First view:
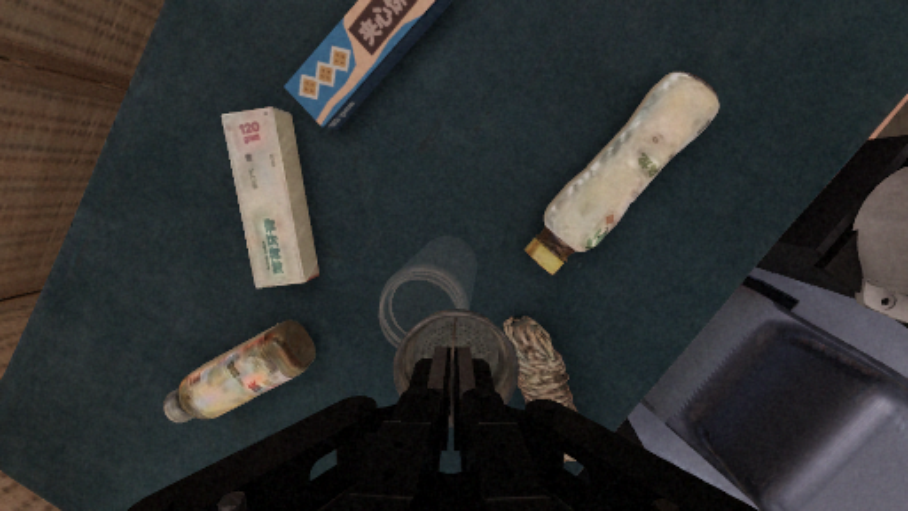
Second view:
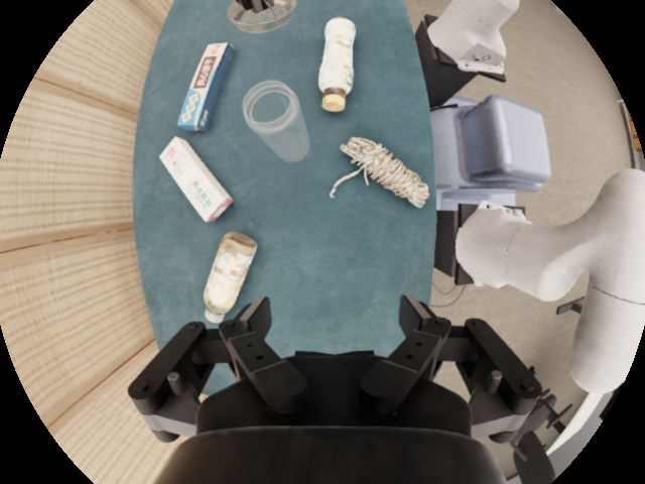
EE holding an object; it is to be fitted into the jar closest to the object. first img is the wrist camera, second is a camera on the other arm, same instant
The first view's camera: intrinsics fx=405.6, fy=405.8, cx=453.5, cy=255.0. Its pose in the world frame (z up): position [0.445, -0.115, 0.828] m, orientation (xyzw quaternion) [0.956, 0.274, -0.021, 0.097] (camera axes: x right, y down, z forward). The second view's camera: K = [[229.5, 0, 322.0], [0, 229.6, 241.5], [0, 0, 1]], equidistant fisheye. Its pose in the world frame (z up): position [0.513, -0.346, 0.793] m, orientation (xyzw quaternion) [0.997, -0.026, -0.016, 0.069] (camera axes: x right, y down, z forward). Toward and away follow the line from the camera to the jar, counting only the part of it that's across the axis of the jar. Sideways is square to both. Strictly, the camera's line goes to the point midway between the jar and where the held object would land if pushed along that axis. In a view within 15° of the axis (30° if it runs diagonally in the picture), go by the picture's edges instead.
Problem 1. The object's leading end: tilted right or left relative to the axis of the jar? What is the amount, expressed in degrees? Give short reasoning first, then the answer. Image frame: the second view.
Leading end at [264, 17]
10 mm back along its center line: [262, 8]
If it were straight, that would be at [261, 9]
The difference has a component of 1.3 px right
At about 1.34 px/mm, that's 1.3 / 1.34 = 1.0 mm
Its back end leans asin(1.0 / 10) = 6° that way, so its leading end points left
=> Left, 6°
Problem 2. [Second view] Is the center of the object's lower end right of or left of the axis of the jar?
Right
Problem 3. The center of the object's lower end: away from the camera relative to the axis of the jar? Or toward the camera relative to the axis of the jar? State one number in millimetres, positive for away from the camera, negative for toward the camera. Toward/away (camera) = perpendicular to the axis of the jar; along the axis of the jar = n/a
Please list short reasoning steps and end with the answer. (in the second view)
The second view: leading end at [264, 17], jar at [266, 101]
The first view: leading end at [455, 355], jar at [418, 317]
Let g be the gap along the axis, d the offset away from the second view's camera, and s the offset to the right in the second view
s ≈ 30.4 mm
In the second view it looks 67.5 mm out along the axis: 0.52 g + 0.85 d - 0.09 s = 67.5
In the first view it looks 7.0 mm out along the axis: 0.36 g - 0.89 d - 0.26 s = 7.0
Solving: g = 97.8 mm, d = 22.8 mm
=> +22.8
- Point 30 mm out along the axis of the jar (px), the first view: [410, 332]
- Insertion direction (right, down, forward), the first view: [0.09, -0.18, 0.98]
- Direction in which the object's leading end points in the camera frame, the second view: [-0.06, -0.11, 0.99]
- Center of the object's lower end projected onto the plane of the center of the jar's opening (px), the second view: [285, 75]
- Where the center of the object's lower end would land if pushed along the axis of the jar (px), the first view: [468, 295]
